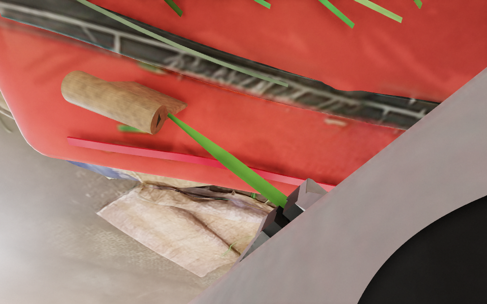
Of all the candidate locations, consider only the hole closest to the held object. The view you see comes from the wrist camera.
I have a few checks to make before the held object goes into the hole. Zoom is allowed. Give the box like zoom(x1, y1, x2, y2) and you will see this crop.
zoom(140, 50, 240, 150)
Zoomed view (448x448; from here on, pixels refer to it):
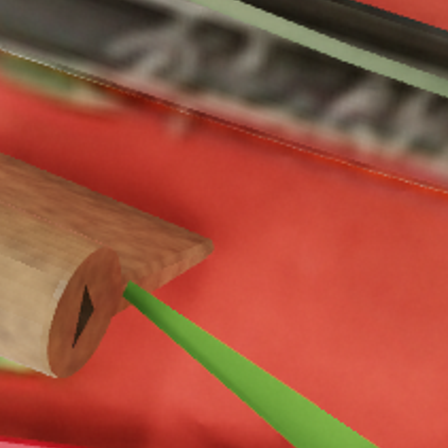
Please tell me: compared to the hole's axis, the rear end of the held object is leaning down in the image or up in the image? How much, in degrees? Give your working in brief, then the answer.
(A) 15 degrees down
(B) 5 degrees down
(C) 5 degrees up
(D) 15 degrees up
Leading end at (127, 287)
20 mm back along its center line: (271, 397)
If it were straight, that would be at (298, 357)
The difference has a component of 47.0 px down in the image
At about 8.89 px/mm, that's 47.0 / 8.89 = 5.3 mm
Its rear end leans asin(5.3 / 20) = 15° that way, so its leading end points up in the image
Answer: A
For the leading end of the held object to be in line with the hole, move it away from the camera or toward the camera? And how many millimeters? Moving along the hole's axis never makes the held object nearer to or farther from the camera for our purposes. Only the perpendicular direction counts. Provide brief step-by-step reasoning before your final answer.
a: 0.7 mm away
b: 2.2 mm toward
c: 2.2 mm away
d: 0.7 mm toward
Leading end at (127, 287), hole at (86, 313)
Gap along the axis ≈ 2.1 mm
Pushed straight in, it lands at (108, 280)
Its miss has a component of 8.1 px away from the camera
Scale that way ≈ 3.62 px/mm
Offset = 8.1 / 3.62 = 2.2 mm
Answer: b
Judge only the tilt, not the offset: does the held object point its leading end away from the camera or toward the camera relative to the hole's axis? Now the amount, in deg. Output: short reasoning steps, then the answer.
If it were straight, the held object would be seen about 71° from end-on
It's seen about 64° from end-on
Its rear end leans 71 - 64 = 7° toward the camera, so its leading end points away from the camera
Answer: 7 degrees away
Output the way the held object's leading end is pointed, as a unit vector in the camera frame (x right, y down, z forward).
[-0.80, -0.61, -0.01]
